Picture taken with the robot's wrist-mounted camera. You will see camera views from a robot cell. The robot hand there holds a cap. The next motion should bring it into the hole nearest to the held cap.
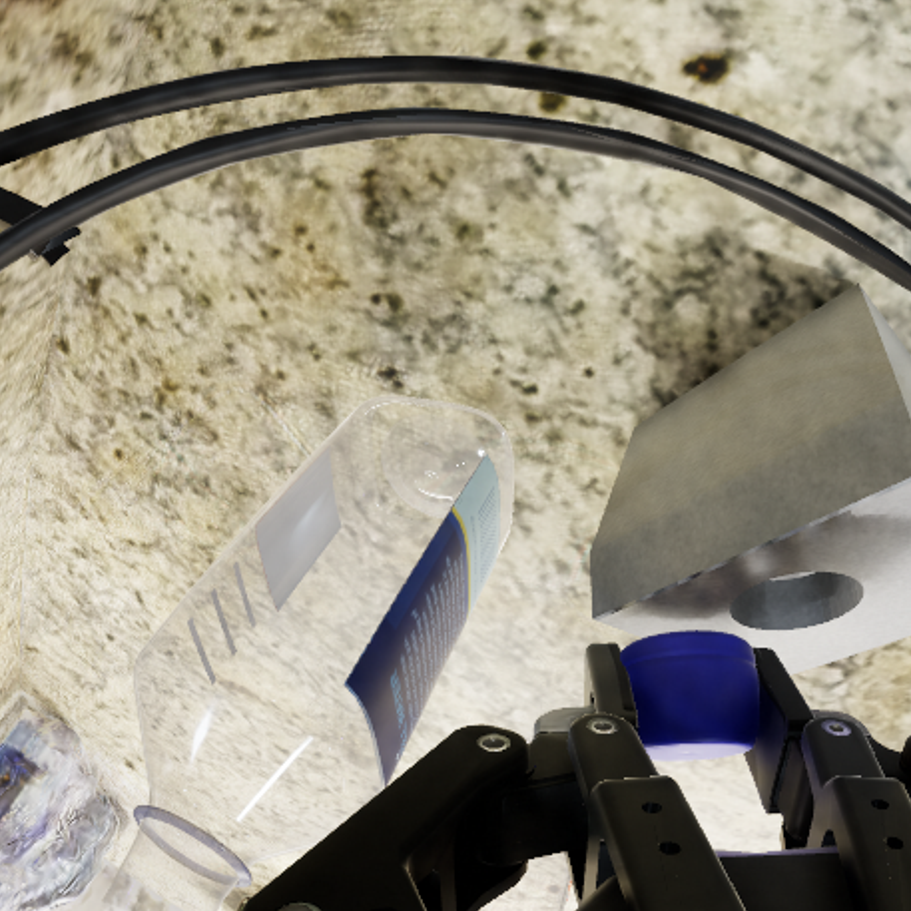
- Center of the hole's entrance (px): [797, 603]
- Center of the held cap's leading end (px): [685, 648]
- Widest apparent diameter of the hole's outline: 136 px
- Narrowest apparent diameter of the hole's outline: 55 px
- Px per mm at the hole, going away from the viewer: 1.7
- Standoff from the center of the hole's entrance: 9.9 mm
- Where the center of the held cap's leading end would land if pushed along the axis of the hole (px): [681, 607]
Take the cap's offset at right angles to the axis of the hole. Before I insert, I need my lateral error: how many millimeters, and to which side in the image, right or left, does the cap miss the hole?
26.7 mm, left
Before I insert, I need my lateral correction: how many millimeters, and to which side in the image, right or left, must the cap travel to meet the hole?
26.7 mm, right
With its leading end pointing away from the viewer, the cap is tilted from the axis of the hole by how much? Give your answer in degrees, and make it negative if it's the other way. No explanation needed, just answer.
-4.7
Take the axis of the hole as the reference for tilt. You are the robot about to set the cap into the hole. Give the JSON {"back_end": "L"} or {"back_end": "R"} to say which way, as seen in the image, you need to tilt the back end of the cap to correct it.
{"back_end": "R"}
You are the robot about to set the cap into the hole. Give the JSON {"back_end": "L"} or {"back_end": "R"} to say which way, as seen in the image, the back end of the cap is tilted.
{"back_end": "L"}
